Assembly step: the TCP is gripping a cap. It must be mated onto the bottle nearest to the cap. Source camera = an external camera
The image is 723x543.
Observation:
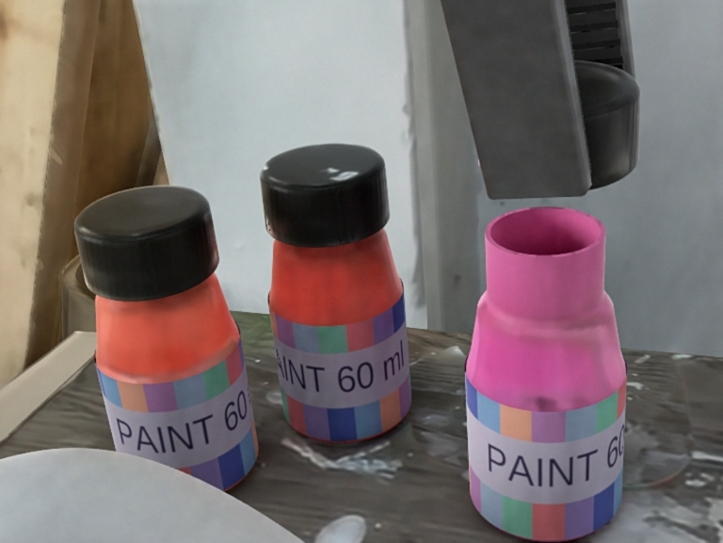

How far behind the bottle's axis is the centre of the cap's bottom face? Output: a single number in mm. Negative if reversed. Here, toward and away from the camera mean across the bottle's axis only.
-1.2
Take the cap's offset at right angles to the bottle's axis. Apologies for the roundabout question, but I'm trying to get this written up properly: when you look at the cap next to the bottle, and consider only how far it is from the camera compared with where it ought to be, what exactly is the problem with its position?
It's too close to the camera
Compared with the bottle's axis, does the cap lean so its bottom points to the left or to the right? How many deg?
Right, 1°
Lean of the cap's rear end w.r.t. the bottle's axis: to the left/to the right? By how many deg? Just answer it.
Left, 1°
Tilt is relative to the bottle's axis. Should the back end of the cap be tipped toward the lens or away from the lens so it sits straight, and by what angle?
Away from the lens, 3°
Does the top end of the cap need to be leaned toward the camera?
No
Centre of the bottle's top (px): (544, 230)
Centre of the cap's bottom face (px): (557, 158)
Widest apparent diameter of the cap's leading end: 160 px
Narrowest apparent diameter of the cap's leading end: 66 px
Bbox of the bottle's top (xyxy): [485, 206, 606, 257]
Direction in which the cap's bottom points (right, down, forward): [0.10, 0.86, 0.50]
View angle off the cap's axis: 65°
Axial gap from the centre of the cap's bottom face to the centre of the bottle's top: 18.5 mm
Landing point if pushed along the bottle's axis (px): (557, 232)
